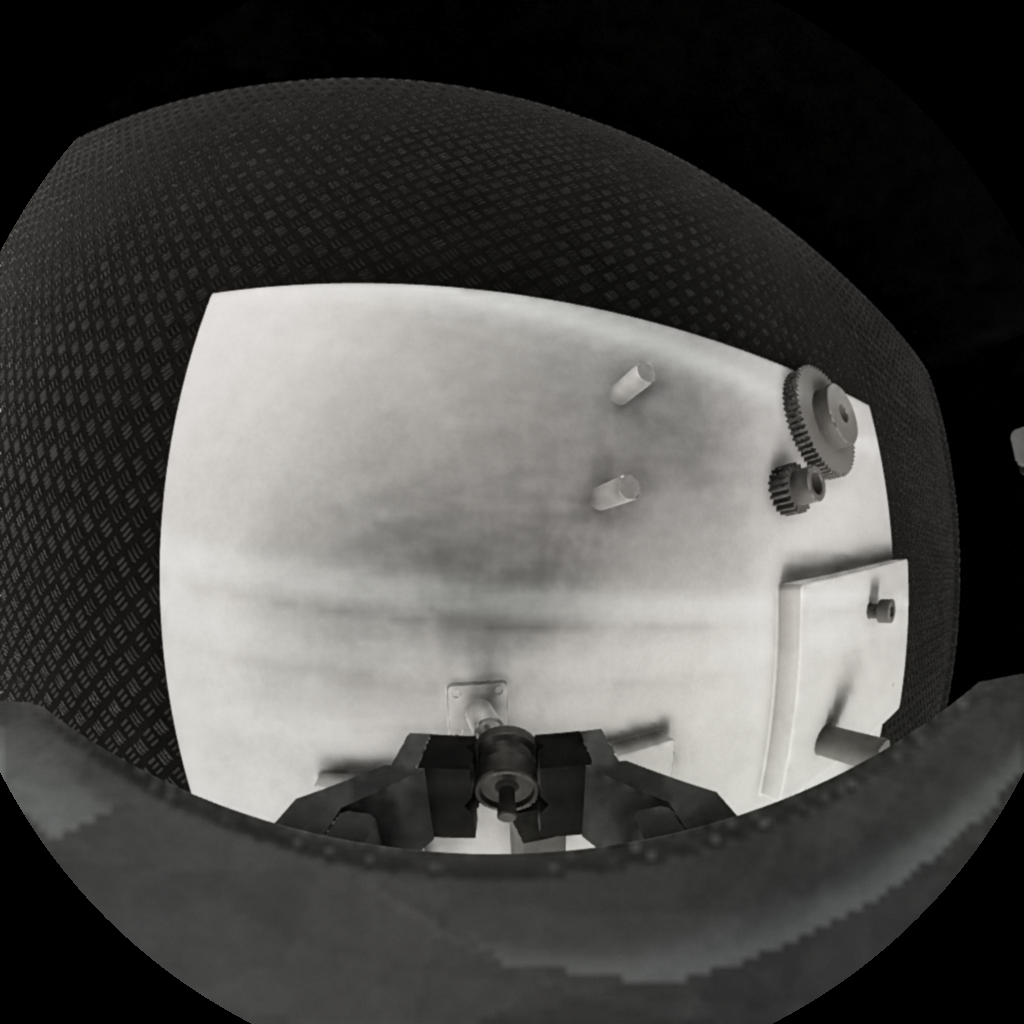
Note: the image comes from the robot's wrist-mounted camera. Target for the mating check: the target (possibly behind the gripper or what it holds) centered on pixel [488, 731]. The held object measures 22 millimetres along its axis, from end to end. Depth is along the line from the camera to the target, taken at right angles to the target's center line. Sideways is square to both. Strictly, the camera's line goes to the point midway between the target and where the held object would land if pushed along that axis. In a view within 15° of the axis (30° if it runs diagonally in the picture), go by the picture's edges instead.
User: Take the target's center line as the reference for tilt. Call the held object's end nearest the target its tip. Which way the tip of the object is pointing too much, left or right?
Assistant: It points too much to the right.
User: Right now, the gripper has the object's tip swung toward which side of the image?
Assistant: Right
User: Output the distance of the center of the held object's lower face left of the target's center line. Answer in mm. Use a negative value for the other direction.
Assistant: -1.7
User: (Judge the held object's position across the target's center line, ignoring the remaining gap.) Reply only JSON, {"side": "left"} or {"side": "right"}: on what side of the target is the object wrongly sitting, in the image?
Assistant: {"side": "right"}
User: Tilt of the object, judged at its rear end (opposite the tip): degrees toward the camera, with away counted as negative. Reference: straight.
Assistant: -8°
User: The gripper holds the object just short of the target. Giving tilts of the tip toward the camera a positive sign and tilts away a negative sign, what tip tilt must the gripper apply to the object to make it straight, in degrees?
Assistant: -8°
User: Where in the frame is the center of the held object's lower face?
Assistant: (506, 748)
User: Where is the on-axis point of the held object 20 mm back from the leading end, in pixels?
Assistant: (506, 809)
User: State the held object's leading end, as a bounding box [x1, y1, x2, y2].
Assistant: [474, 724, 538, 770]
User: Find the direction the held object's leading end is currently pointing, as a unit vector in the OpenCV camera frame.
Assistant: [-0.02, -0.10, 0.99]
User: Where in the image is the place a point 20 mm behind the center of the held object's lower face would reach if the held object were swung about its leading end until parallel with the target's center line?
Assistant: (531, 789)
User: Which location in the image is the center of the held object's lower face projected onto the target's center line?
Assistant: (498, 748)
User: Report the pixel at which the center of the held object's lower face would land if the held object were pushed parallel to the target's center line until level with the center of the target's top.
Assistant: (496, 730)
